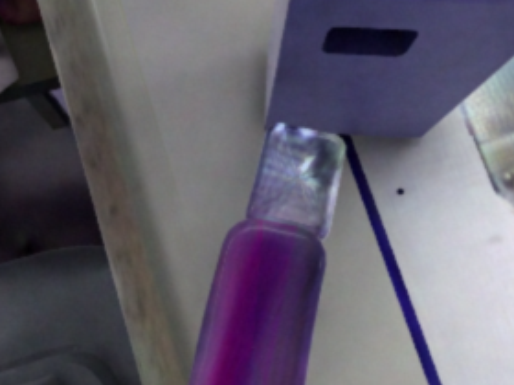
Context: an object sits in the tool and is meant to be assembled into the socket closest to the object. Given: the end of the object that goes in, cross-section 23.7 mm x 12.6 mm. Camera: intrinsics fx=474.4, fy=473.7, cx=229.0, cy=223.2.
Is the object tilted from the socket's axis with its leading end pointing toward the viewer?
No
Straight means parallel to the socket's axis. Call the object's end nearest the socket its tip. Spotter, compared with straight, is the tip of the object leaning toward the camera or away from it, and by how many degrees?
Away from the camera, 8°
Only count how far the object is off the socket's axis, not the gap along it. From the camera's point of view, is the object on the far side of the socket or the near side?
The far side
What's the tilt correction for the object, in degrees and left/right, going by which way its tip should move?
9° left
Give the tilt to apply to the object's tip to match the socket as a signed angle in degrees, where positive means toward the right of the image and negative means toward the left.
-9°
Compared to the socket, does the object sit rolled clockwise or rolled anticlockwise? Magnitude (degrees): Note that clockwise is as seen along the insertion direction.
2 deg anticlockwise
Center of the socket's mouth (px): [368, 42]
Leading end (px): [306, 134]
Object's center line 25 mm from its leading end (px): [289, 213]
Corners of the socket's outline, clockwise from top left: [329, 26], [421, 30], [403, 57], [319, 53]
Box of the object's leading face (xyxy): [269, 118, 346, 150]
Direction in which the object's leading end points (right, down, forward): [0.23, -0.94, 0.26]
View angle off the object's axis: 62 deg
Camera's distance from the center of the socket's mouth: 15.2 cm
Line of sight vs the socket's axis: 60 deg
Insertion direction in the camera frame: [0.05, -0.98, 0.17]
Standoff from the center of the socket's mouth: 26.0 mm
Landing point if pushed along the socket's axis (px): [308, 54]
